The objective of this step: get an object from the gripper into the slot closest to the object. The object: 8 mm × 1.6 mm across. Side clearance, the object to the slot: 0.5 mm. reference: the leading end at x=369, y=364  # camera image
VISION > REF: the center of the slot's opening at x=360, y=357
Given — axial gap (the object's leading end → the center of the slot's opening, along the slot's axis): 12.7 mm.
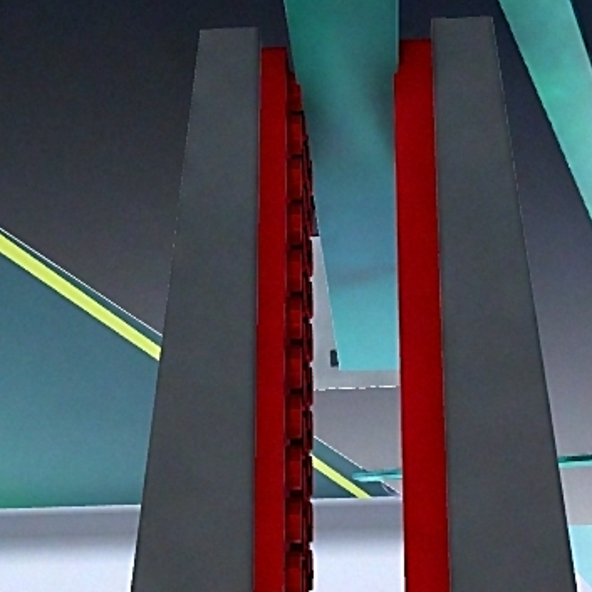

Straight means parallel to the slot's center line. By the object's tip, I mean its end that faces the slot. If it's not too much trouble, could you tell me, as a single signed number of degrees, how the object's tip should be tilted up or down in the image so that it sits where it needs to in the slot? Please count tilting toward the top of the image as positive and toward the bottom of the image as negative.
+14°

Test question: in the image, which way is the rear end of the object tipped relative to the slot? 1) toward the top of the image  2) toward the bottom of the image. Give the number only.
1

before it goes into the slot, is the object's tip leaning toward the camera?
no

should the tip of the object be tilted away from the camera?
no

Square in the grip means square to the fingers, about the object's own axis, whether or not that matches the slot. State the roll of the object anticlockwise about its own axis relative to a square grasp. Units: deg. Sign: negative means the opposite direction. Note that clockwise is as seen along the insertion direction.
+1

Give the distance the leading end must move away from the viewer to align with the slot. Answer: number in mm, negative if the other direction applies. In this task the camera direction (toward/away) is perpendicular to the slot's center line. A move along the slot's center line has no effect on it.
+4

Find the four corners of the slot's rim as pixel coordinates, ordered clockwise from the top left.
x=329, y=349, x=390, y=346, x=391, y=364, x=330, y=367

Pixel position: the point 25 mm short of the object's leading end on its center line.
x=365, y=312

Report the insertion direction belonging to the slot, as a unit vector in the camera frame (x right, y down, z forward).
[0.30, -0.05, 0.95]

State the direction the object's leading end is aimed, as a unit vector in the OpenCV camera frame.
[0.07, 0.28, 0.96]

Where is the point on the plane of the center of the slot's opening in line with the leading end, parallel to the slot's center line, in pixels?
x=392, y=356

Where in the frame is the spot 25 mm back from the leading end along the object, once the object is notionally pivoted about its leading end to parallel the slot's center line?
x=316, y=382
